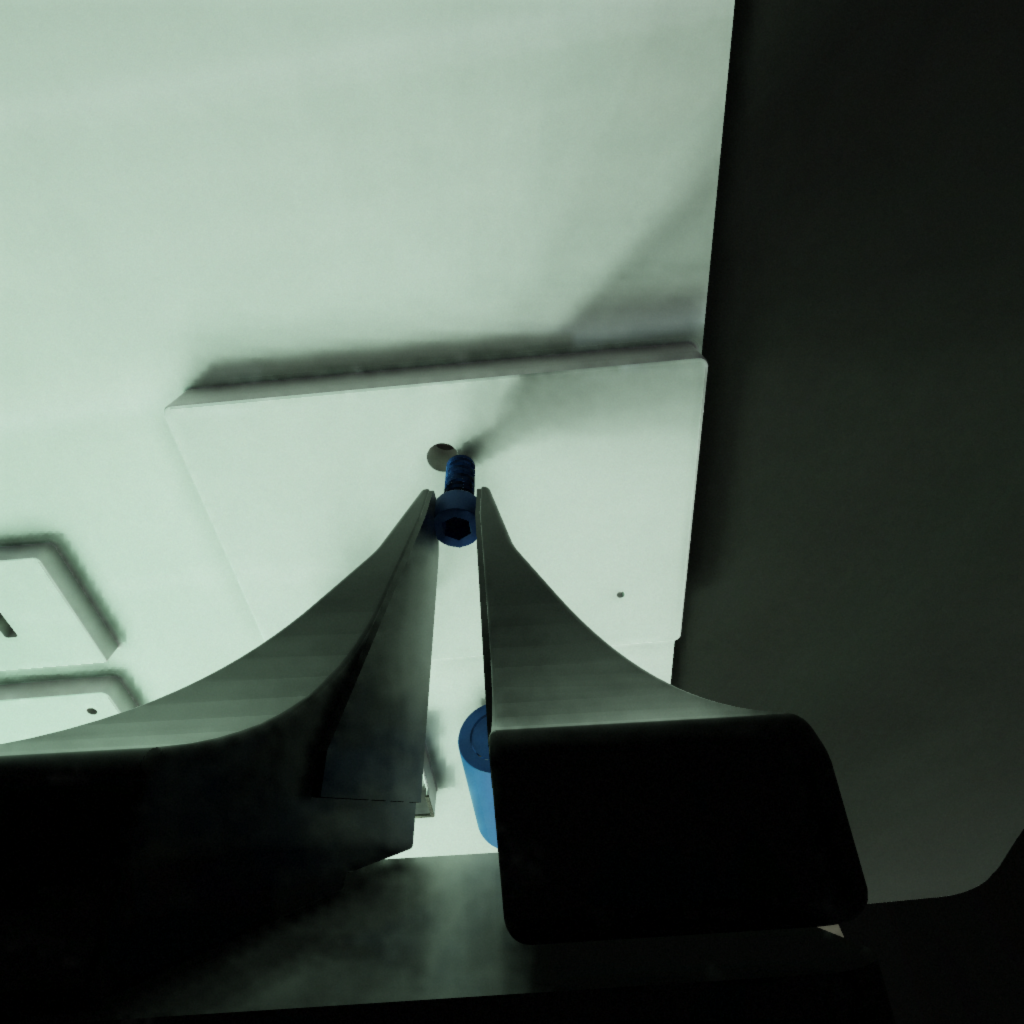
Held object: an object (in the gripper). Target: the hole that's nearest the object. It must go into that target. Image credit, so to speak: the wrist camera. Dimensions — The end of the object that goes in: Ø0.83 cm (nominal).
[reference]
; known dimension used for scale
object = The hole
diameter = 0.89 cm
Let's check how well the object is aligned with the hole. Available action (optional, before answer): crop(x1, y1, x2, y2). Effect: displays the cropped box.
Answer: crop(390, 420, 520, 550)
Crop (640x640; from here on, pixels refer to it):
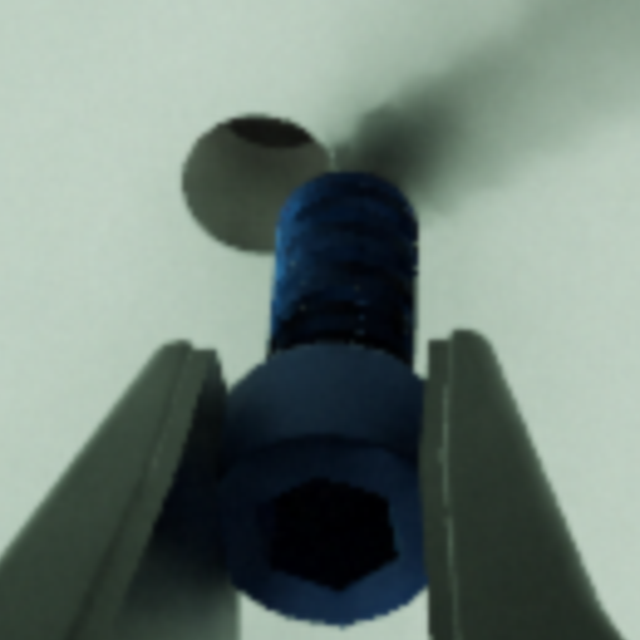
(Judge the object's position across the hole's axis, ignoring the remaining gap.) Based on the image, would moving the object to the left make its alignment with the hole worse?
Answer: No
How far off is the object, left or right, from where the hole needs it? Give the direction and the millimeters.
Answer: 5.4 mm right
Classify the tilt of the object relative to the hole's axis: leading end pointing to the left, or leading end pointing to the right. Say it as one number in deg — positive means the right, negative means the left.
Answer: -1
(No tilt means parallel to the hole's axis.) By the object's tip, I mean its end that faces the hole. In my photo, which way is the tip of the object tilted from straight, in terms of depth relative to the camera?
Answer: Toward the camera
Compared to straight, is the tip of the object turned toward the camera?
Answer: Yes
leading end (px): [347, 224]
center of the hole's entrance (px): [260, 185]
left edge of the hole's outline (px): [183, 174]
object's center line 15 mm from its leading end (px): [336, 376]
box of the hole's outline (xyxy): [183, 116, 336, 253]
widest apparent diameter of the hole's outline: 154 px
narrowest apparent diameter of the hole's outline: 135 px
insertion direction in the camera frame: [-0.02, -0.54, 0.84]
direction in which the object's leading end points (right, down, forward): [-0.03, -0.61, 0.79]
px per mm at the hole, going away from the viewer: 15.0
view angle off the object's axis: 33°
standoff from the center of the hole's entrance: 3.1 mm
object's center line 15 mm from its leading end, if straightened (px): [333, 355]
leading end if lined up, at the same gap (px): [256, 210]
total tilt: 5°
